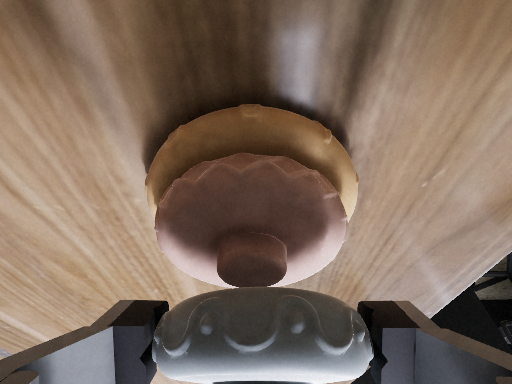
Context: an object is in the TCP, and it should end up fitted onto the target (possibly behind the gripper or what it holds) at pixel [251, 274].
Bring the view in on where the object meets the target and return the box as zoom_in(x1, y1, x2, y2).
zoom_in(120, 134, 370, 384)
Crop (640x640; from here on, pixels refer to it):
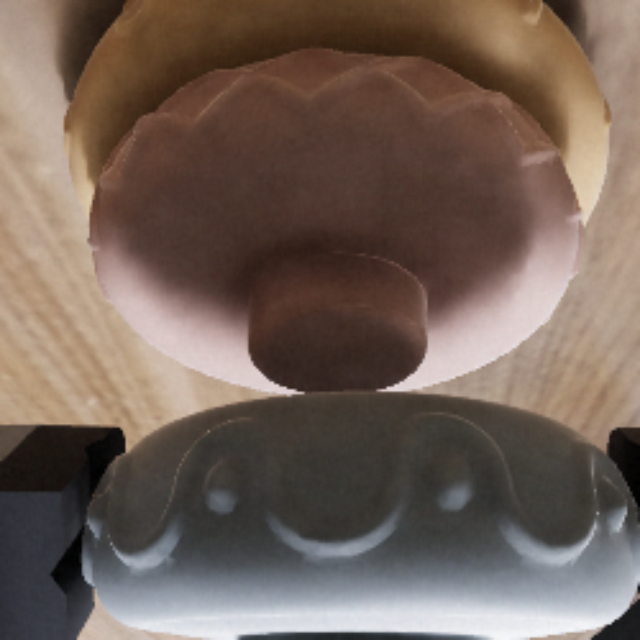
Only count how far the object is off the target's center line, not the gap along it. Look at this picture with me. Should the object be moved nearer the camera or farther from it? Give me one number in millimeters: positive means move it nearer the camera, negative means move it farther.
-2.0 mm
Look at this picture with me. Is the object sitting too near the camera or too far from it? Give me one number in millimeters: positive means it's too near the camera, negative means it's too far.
+2.0 mm
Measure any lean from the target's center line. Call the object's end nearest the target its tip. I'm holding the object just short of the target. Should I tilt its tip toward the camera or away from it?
Away from the camera.
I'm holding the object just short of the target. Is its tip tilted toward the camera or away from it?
Toward the camera.
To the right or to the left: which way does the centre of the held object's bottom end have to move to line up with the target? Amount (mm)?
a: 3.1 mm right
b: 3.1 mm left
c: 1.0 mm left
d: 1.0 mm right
b
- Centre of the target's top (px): (337, 359)
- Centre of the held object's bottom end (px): (362, 458)
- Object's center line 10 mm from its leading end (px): (363, 551)
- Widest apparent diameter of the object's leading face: 457 px
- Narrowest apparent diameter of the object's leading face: 123 px
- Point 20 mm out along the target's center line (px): (337, 513)
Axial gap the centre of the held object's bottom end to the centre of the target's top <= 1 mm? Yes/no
No
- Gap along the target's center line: 14.4 mm
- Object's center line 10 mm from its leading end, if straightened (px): (365, 549)
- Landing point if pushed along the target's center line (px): (359, 351)
